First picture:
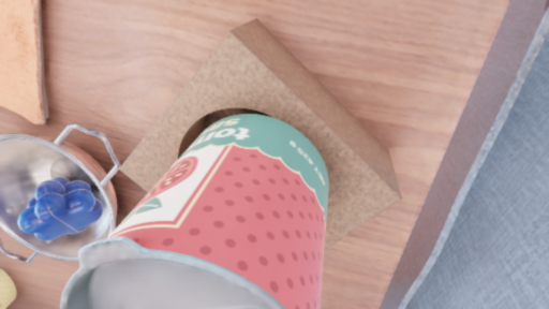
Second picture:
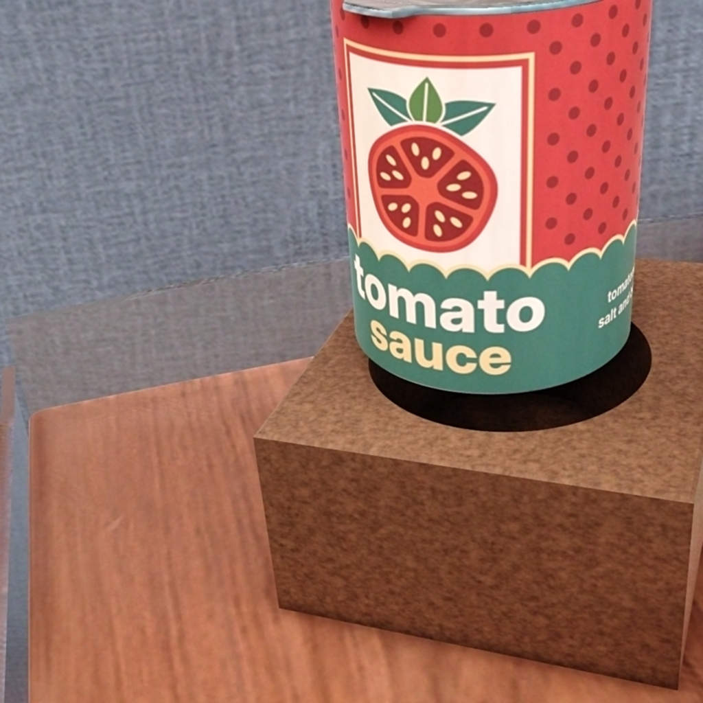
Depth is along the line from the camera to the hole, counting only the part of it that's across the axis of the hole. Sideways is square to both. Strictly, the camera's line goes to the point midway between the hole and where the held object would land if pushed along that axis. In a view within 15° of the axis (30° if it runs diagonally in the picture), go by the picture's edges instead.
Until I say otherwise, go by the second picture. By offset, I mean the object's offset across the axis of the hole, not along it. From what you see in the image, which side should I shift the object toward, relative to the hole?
The right

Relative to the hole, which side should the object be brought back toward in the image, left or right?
Right

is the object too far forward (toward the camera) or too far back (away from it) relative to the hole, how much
too far back, 6.1 mm
